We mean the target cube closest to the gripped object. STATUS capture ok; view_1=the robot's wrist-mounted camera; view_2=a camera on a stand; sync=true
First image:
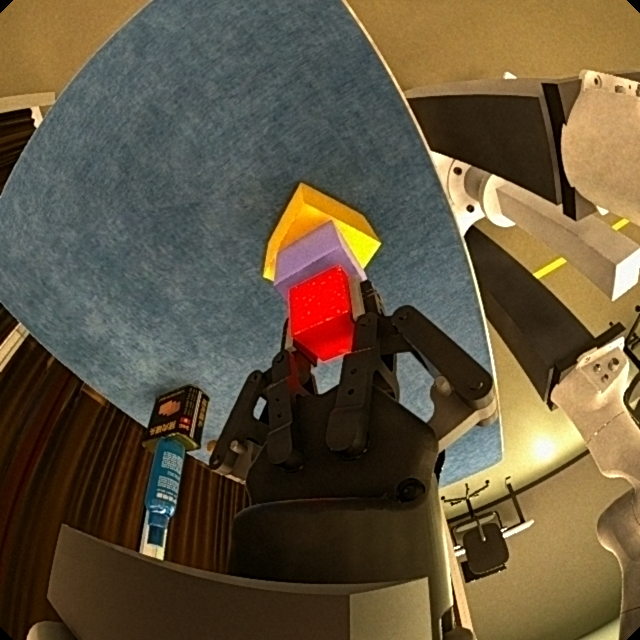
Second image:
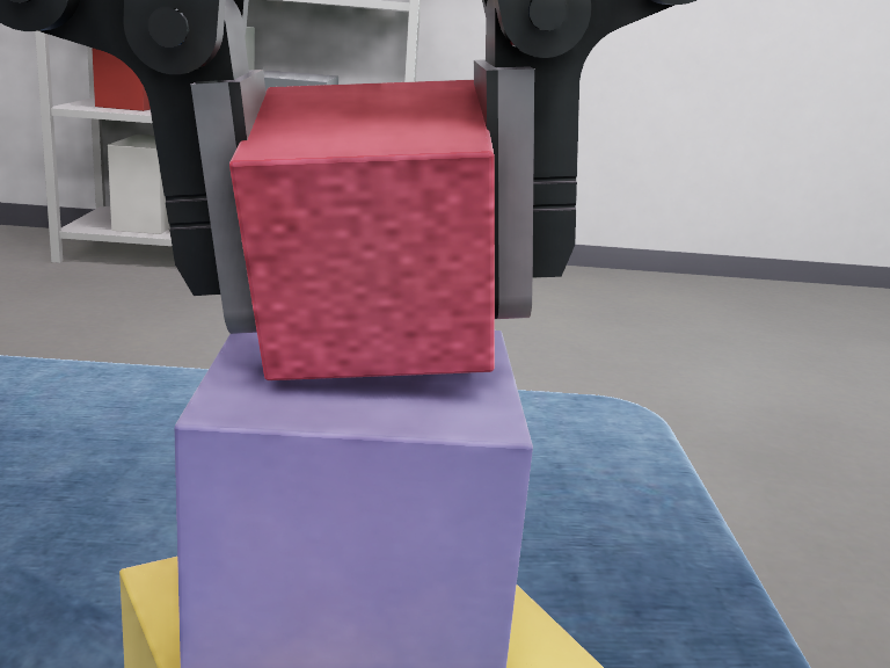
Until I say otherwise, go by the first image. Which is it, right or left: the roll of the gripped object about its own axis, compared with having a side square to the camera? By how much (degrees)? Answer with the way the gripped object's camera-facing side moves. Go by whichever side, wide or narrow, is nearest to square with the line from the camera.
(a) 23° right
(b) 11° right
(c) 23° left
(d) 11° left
c

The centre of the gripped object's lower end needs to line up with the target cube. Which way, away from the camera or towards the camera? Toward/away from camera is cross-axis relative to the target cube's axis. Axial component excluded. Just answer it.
away

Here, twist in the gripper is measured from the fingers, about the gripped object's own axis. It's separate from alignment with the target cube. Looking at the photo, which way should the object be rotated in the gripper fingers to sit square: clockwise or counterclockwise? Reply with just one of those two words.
counterclockwise

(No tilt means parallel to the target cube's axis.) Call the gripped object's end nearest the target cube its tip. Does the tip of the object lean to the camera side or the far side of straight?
It leans to the camera side, by 14°.
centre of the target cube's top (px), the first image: [326, 294]
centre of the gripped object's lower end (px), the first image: [327, 293]
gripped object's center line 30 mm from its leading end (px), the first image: [333, 332]
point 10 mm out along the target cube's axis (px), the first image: [328, 303]
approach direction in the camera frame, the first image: [-0.08, -0.61, 0.79]
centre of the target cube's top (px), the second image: [365, 369]
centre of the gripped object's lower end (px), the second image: [383, 319]
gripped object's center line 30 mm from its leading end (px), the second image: [370, 146]
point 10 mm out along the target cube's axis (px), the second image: [368, 311]
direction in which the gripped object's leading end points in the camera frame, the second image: [0.03, 0.85, 0.52]
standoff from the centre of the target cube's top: 7 mm
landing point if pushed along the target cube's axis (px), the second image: [381, 359]
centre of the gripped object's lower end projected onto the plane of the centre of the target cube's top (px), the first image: [326, 287]

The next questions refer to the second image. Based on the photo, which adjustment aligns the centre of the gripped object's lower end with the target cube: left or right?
left

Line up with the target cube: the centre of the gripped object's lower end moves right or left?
left
